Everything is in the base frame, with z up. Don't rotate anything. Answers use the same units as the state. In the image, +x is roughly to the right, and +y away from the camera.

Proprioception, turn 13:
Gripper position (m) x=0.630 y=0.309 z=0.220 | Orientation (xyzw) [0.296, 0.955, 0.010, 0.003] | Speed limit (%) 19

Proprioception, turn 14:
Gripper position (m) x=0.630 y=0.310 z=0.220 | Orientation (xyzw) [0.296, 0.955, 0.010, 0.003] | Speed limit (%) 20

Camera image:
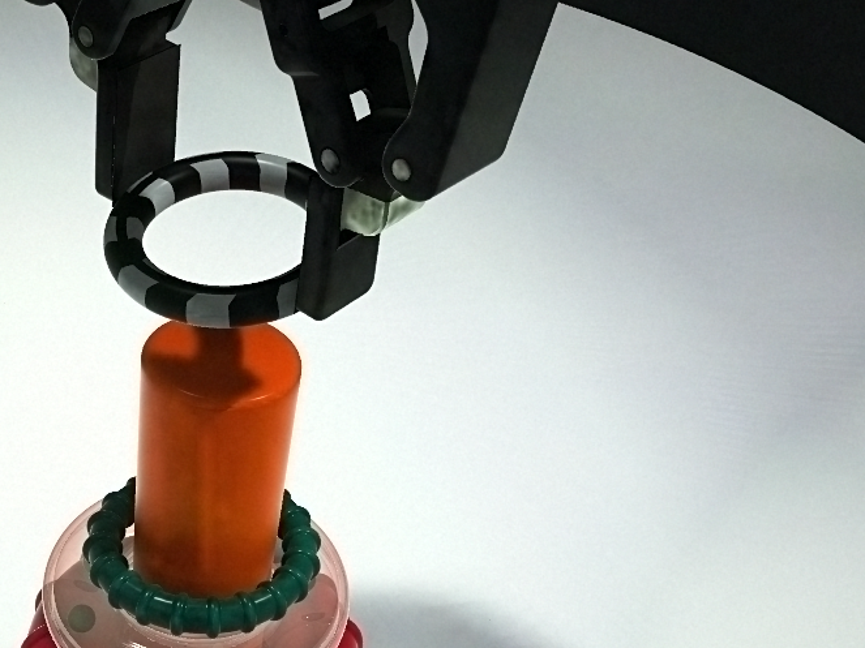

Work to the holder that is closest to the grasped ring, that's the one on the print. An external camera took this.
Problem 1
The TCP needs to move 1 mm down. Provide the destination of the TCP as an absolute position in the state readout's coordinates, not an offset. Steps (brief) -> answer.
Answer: Now at x=0.630 y=0.310 z=0.220
Move by x=0.000 y=0.000 z=-0.001
x: 0.630 + 0.000 = 0.630
y: 0.310 + 0.000 = 0.310
z: 0.220 - 0.001 = 0.219
Answer: x=0.630 y=0.310 z=0.219
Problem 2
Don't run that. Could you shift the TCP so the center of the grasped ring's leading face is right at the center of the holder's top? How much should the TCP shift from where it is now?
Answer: x=0.000 y=-0.001 z=-0.029
